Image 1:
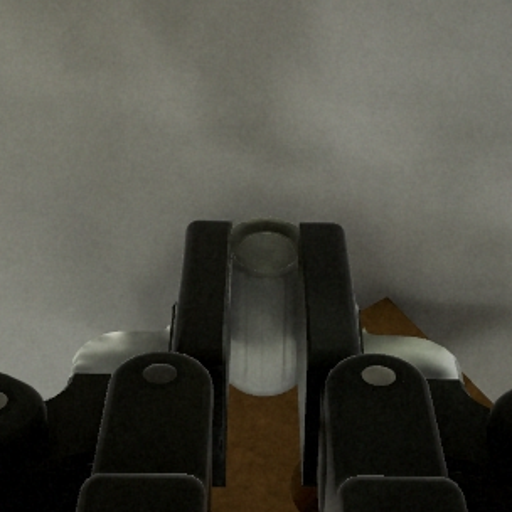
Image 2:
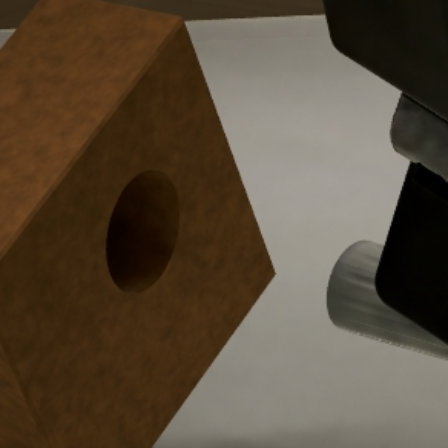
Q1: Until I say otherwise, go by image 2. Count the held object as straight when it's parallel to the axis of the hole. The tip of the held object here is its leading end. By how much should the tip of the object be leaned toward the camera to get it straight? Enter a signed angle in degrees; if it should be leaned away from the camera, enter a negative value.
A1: 6°

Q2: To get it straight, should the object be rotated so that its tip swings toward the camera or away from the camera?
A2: Toward the camera

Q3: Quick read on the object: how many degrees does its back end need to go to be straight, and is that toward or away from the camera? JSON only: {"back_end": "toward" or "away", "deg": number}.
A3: {"back_end": "away", "deg": 6}

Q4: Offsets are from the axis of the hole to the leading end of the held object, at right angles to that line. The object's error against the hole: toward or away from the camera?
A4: Away

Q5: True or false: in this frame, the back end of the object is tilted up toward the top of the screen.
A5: False
